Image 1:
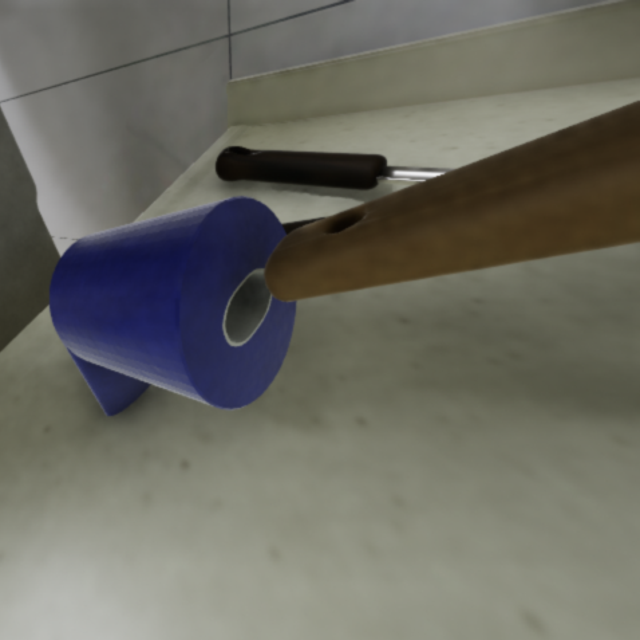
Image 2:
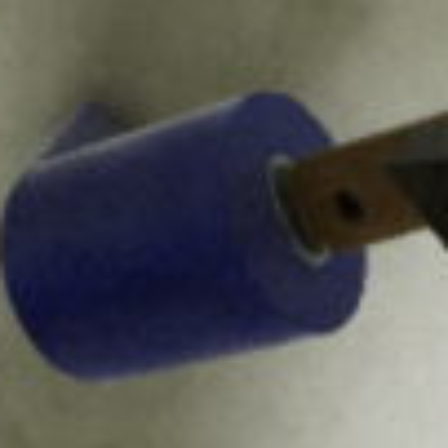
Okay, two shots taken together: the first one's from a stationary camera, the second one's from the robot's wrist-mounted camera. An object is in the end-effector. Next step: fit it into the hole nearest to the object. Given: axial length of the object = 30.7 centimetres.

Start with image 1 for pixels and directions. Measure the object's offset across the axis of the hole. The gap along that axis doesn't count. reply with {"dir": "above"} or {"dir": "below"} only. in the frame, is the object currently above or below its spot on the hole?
{"dir": "above"}
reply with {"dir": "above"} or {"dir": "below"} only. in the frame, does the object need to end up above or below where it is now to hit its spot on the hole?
{"dir": "below"}
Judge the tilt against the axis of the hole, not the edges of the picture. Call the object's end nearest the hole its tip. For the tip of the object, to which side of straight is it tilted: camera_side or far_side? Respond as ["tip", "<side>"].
["tip", "far_side"]
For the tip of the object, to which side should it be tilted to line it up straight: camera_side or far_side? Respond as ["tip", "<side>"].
["tip", "camera_side"]
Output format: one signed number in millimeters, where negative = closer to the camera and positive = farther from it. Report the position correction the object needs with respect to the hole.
3
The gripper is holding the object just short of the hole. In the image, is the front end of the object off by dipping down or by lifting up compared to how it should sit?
down
